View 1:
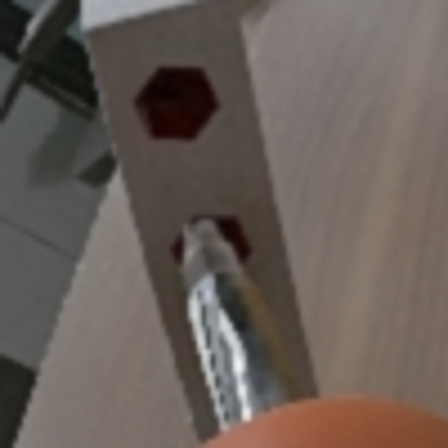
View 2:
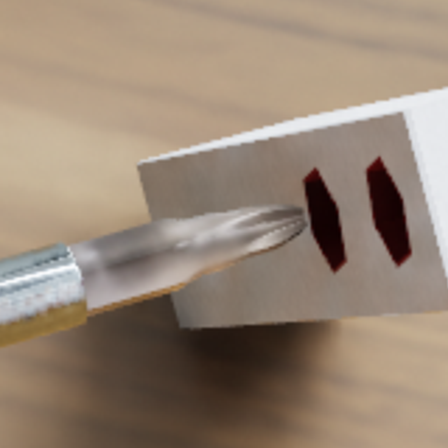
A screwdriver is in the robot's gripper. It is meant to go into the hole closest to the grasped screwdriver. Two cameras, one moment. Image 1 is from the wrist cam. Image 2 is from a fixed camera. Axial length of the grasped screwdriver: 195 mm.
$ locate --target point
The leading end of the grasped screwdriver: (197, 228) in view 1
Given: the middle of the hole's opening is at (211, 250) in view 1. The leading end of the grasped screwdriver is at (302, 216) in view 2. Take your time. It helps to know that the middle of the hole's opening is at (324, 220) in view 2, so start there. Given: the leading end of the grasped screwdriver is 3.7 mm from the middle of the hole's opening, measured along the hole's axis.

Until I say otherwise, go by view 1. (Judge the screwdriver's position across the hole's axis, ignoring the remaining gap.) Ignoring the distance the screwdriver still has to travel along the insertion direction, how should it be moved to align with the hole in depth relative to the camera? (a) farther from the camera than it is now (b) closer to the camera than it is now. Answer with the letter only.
a
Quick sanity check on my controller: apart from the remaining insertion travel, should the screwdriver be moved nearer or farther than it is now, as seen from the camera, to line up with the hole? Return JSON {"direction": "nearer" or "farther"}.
{"direction": "farther"}
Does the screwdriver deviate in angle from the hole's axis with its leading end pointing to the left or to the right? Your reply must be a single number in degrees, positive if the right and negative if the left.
-1
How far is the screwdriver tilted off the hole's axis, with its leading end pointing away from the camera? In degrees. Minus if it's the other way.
1
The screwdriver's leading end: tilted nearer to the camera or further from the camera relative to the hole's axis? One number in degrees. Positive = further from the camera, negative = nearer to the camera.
1
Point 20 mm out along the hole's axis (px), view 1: (233, 314)
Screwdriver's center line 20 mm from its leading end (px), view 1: (218, 288)
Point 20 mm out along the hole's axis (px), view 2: (138, 272)
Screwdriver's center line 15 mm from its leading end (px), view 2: (162, 256)
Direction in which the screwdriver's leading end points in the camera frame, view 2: [0.90, -0.28, 0.34]
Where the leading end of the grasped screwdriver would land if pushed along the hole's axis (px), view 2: (336, 207)
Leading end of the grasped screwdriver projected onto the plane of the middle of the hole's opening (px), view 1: (194, 217)
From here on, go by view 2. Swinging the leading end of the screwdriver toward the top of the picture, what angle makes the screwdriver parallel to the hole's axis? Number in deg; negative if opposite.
-1
